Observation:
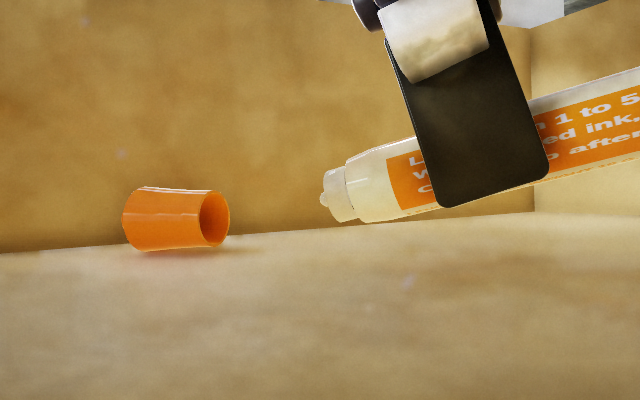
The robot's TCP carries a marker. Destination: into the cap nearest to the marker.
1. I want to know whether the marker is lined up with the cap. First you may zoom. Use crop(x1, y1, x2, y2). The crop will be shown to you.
crop(140, 60, 480, 400)
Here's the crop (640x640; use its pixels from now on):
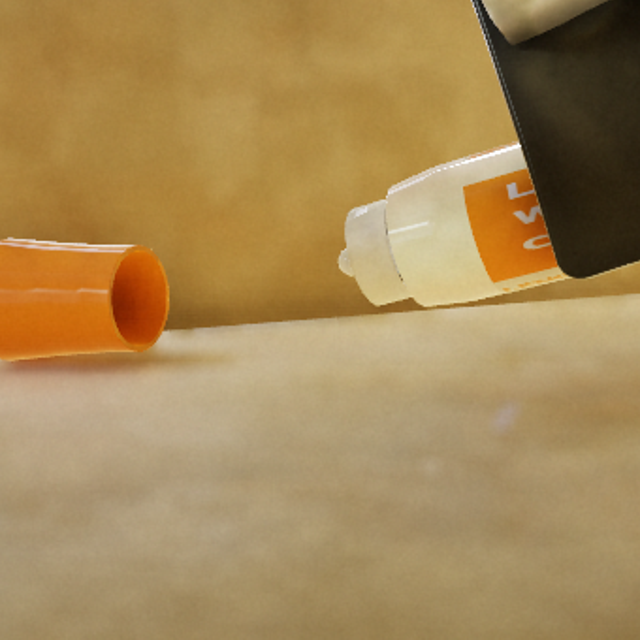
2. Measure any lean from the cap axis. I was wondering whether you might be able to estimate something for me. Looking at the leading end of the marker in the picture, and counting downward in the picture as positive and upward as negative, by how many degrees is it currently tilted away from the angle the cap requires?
+13°
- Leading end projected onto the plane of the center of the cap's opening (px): [125, 269]
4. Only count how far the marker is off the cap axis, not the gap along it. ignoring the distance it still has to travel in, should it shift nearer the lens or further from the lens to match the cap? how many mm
further from the lens, 3.7 mm
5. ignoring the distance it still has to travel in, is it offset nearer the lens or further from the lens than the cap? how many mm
nearer the lens, 3.7 mm
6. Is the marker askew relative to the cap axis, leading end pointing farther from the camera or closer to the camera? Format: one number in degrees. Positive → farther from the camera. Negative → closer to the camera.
0
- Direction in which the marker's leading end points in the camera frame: [-0.90, 0.25, 0.37]
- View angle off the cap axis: 56°
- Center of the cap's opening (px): [140, 298]
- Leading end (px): [339, 264]
